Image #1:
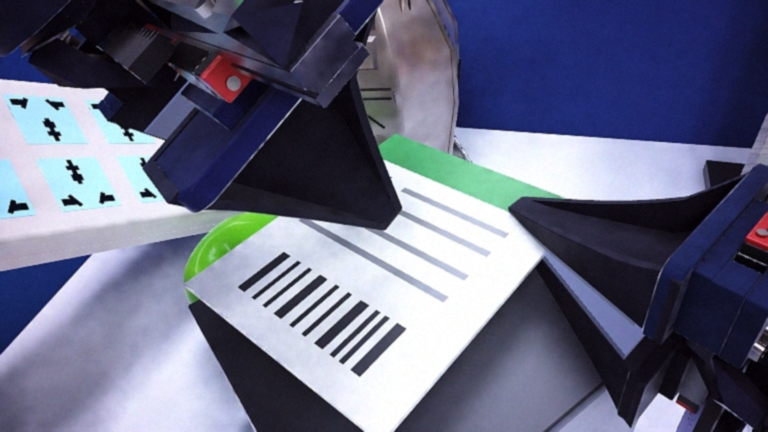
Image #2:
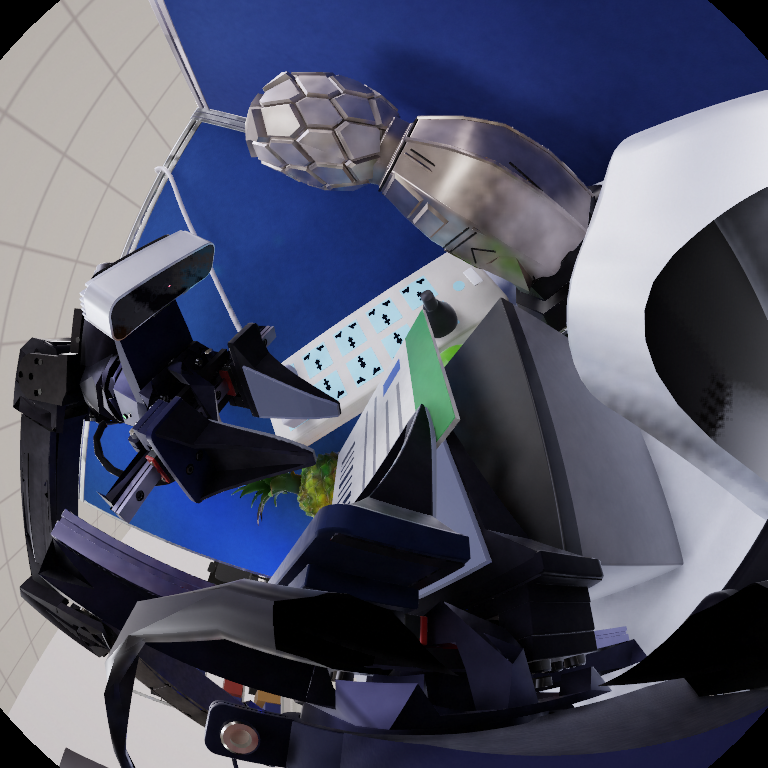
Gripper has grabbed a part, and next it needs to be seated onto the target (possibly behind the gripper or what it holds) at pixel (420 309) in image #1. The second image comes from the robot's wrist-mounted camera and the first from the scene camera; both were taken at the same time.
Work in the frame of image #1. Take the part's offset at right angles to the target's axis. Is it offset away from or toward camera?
Away
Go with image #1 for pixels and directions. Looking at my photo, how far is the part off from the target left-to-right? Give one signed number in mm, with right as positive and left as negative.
-9.0 mm
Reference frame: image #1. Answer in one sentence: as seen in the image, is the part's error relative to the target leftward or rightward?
Its error is leftward.
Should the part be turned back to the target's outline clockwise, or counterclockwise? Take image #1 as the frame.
clockwise
